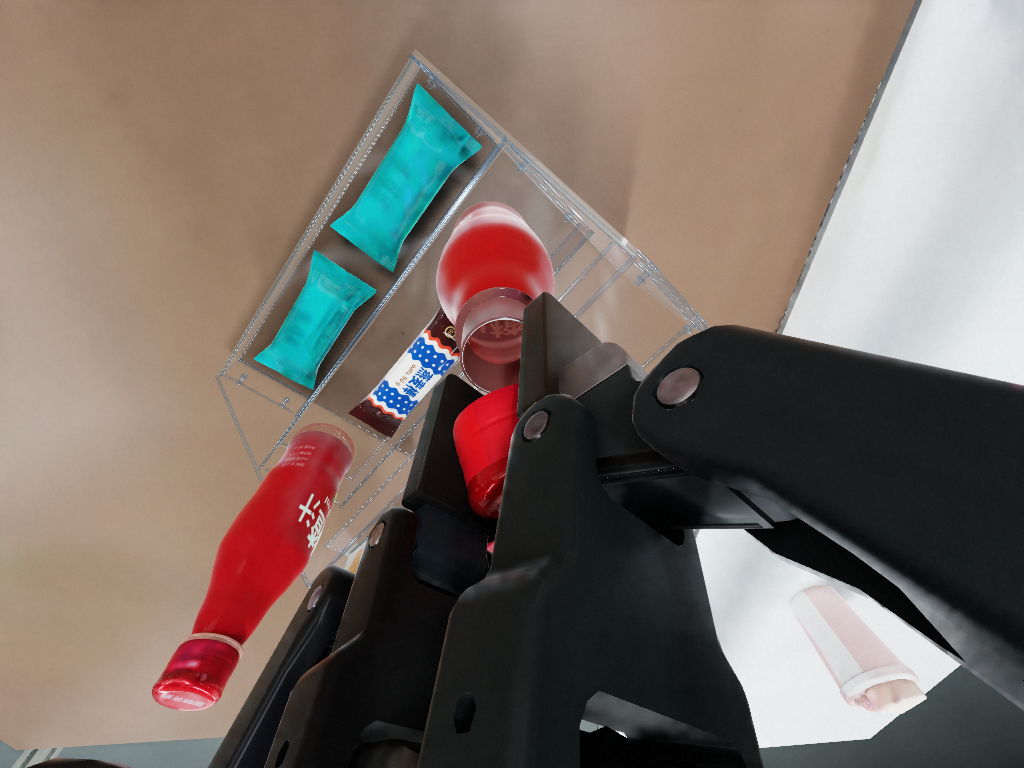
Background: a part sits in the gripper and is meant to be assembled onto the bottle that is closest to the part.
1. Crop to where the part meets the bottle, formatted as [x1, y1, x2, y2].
[390, 230, 660, 500]
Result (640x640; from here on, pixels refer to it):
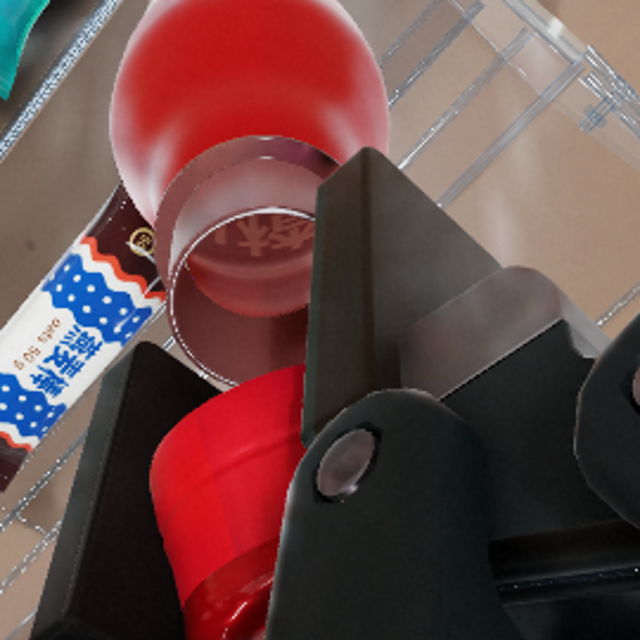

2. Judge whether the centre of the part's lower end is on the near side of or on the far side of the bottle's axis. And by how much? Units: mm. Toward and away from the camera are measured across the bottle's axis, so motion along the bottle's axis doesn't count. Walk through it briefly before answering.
Leading end at (293, 440), bottle at (270, 305)
Gap along the axis ≈ 21.4 mm
Pushed straight on, it lands at (279, 335)
Its miss has a component of 31.5 px to the far side
Scale that way ≈ 7.76 px/mm
Offset = 31.5 / 7.76 = 4.1 mm
Final answer: 4.1 mm to the far side

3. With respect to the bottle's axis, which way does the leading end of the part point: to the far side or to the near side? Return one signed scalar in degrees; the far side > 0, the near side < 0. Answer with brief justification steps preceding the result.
If it were straight, the part would be seen about 35° from end-on
It's seen about 64° from end-on
Its rear end leans 64 - 35 = 29° to the far side, so its leading end points to the near side
Final answer: -29

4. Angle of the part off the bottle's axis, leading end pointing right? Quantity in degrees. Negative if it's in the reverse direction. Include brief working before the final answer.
Leading end at (293, 440)
10 mm back along its center line: (324, 536)
If it were straight, that would be at (301, 507)
The difference has a component of 19.6 px right
At about 11.38 px/mm, that's 19.6 / 11.38 = 1.7 mm
Its rear end leans asin(1.7 / 10) = 10° that way, so its leading end points left
Final answer: -10
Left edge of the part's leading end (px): (149, 482)
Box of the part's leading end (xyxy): [146, 354, 432, 509]
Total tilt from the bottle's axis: 31°
